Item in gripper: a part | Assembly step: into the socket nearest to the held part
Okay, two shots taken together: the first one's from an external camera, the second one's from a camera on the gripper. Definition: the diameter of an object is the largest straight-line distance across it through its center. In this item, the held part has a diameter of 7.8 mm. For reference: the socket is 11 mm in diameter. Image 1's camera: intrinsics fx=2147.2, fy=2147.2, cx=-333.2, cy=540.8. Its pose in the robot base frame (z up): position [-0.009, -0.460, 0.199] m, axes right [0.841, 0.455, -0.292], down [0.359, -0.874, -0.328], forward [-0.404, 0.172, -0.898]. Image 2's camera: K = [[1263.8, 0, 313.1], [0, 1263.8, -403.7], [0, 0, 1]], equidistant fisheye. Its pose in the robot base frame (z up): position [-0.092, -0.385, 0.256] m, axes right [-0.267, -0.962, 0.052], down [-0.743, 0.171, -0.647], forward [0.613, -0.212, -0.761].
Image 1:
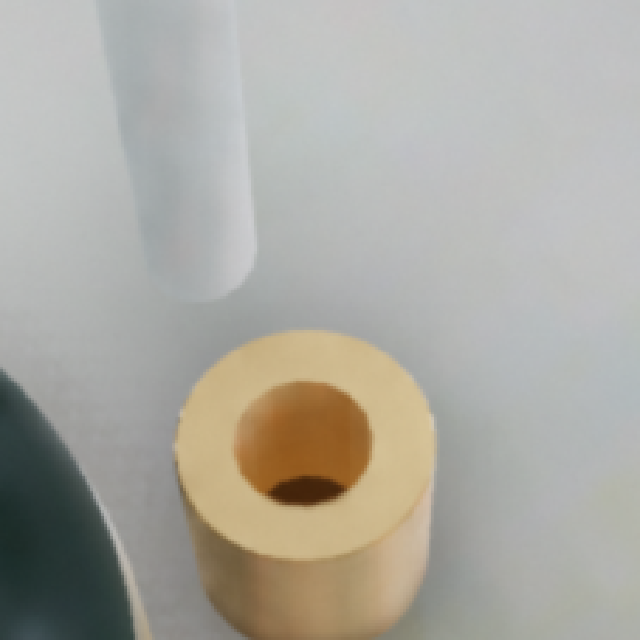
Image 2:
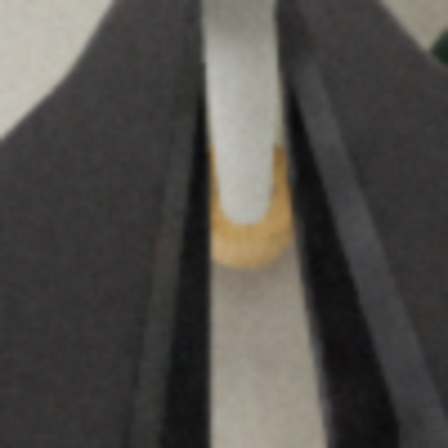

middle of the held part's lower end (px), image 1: (200, 257)
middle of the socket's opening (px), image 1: (302, 442)
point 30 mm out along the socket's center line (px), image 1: (291, 284)
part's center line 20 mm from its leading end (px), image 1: (180, 118)
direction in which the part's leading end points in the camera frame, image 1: [0.29, 0.34, 0.90]
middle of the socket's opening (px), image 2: (244, 188)
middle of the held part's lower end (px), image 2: (245, 202)
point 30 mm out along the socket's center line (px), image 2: (245, 145)
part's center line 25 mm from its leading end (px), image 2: (244, 164)
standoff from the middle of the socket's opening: 24.7 mm
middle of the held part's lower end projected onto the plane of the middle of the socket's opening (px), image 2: (244, 232)
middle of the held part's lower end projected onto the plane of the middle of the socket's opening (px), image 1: (220, 389)
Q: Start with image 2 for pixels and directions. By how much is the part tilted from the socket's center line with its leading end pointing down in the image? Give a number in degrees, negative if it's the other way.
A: 0
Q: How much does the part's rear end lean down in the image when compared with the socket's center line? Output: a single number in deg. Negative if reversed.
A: 0
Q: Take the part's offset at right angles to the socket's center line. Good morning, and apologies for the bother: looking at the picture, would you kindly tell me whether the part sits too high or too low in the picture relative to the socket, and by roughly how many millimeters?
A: Too low, by 8.3 mm
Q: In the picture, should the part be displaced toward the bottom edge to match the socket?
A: No
